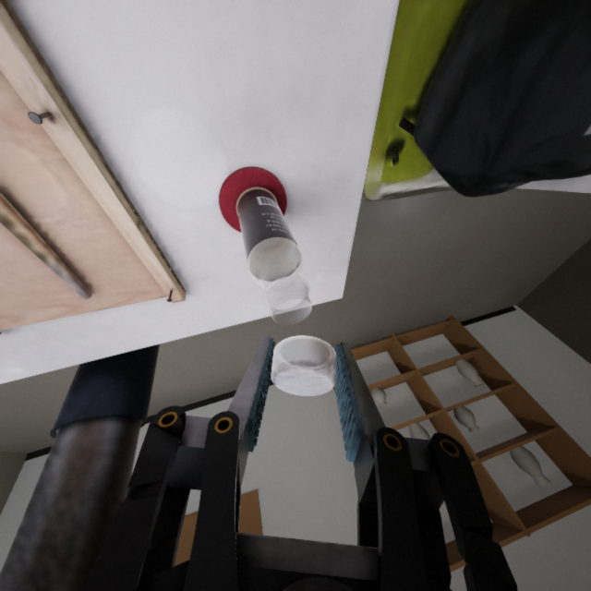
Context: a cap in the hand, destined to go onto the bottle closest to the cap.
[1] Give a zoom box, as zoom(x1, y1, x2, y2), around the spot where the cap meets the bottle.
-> zoom(220, 290, 350, 420)
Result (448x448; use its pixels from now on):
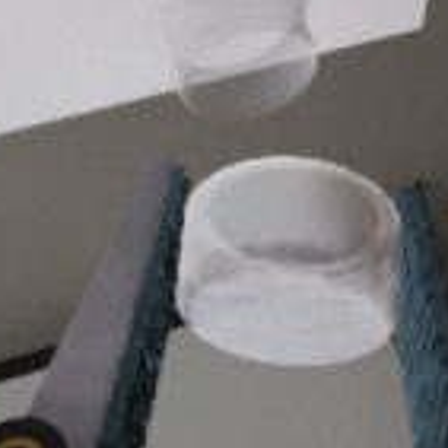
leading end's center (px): (292, 220)
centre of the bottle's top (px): (247, 68)
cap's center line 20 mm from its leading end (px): (286, 318)
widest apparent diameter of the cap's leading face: 215 px
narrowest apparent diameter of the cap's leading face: 121 px
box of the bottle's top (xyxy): [176, 18, 315, 112]
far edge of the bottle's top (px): (259, 106)
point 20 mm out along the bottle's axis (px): (271, 140)
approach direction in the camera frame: [-0.27, -0.72, 0.64]
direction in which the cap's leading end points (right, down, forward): [0.09, -0.66, 0.75]
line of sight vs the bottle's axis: 54 deg
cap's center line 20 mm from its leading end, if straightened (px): (325, 320)
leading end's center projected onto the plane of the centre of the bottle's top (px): (243, 73)
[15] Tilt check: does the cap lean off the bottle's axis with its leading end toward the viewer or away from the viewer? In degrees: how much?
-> away, 11 deg
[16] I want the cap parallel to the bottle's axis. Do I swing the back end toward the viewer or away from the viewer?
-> away
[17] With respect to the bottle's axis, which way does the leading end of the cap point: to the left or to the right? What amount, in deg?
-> right, 19 deg
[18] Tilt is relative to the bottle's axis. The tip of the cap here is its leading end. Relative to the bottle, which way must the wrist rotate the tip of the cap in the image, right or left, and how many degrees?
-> Left, 19 degrees
